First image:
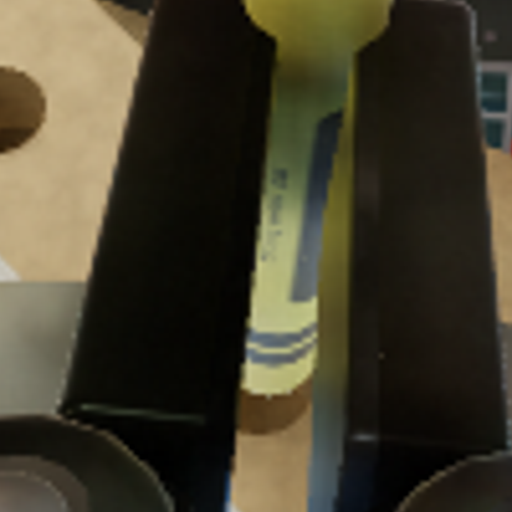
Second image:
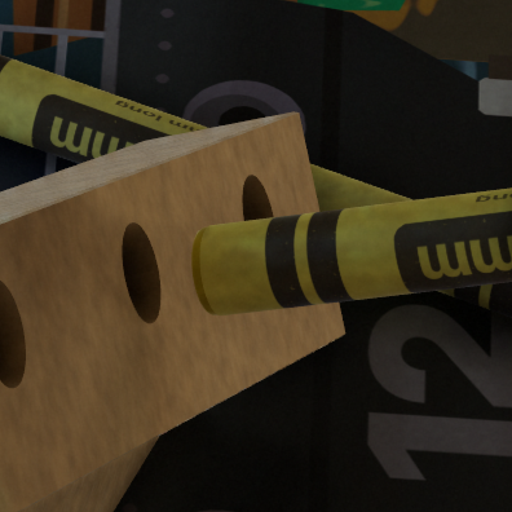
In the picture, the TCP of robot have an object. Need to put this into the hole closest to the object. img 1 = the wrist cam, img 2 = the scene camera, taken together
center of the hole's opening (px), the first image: (260, 382)
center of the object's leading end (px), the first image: (268, 350)
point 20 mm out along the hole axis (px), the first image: (256, 293)
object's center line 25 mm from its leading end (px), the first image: (286, 220)
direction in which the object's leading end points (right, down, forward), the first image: [-0.13, 0.53, 0.84]
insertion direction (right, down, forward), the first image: [-0.07, 0.52, 0.85]
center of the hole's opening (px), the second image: (141, 273)
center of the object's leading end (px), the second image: (206, 271)
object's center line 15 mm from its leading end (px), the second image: (364, 252)
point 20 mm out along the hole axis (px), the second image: (351, 234)
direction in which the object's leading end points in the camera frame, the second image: [-0.95, 0.11, 0.31]
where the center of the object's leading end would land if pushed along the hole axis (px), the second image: (143, 283)
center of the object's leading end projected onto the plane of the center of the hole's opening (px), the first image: (269, 375)

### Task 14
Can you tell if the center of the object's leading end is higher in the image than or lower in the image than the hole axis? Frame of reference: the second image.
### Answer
lower

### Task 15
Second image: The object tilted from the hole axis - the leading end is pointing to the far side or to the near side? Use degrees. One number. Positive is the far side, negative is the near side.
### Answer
1.7

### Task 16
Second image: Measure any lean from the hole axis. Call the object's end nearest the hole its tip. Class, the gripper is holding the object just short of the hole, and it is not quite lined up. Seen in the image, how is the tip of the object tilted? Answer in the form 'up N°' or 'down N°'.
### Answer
up 3.4°

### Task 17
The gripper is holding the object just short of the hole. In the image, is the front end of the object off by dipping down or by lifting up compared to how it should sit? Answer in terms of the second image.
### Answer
up

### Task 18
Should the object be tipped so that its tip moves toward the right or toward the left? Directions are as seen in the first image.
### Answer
Its tip should move toward the right.

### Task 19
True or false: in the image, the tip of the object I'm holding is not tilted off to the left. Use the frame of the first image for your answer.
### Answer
False

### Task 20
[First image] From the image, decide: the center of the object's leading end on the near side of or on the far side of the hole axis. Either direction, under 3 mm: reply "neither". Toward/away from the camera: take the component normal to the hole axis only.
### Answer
neither
